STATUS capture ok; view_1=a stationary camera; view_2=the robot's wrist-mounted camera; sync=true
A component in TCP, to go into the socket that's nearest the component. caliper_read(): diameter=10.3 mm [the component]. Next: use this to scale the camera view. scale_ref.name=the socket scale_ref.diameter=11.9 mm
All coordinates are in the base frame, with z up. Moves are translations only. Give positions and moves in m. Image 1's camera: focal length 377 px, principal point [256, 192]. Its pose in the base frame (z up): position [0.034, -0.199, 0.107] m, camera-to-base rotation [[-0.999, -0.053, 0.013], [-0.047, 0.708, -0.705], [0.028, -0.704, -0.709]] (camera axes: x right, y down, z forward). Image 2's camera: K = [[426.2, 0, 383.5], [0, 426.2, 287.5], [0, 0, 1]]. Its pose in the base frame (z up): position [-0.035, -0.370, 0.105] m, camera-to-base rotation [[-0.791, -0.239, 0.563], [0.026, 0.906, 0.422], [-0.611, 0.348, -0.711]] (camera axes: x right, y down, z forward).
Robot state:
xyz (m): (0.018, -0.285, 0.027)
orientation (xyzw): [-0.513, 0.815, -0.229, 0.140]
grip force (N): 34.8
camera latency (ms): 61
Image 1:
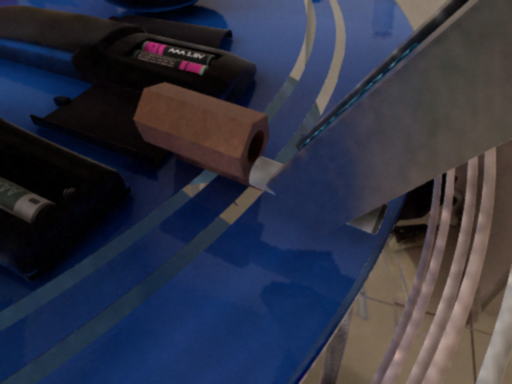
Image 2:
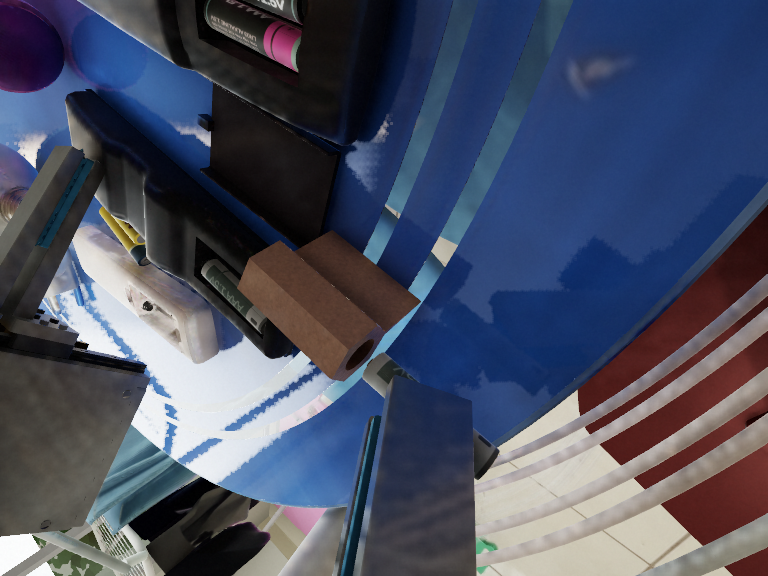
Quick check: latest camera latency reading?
61 ms
